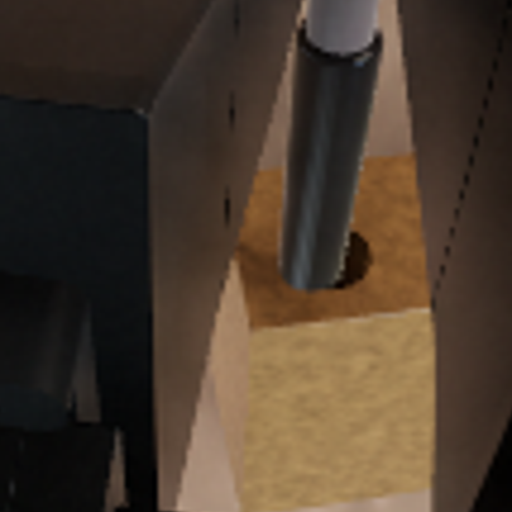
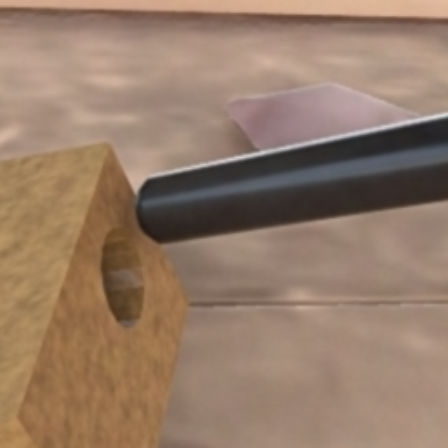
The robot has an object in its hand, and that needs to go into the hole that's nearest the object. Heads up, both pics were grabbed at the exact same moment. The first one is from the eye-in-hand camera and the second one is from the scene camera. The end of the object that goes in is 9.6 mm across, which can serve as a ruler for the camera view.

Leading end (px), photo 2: x=145, y=212

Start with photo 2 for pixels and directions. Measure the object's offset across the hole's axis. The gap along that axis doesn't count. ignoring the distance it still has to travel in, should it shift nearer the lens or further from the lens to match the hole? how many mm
further from the lens, 0.9 mm
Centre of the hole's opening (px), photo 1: x=327, y=256
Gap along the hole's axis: 4.4 mm
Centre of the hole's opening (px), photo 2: x=123, y=277
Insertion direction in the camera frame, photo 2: [-0.96, 0.16, 0.22]
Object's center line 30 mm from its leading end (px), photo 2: x=390, y=167

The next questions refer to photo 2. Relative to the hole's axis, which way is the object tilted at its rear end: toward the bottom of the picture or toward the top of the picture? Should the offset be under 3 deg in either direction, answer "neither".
neither

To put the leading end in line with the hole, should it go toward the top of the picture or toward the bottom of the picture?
Down

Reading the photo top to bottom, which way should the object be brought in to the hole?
Toward the bottom
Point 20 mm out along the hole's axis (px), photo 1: x=339, y=156
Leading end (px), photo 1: x=309, y=273
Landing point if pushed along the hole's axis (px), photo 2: x=111, y=218
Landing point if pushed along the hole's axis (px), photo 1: x=307, y=293

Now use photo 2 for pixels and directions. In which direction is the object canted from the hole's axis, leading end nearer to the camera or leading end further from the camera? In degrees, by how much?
Further, 1 deg
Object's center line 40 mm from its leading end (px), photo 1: x=337, y=54

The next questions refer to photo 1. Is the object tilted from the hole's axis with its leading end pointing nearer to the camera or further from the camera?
Further
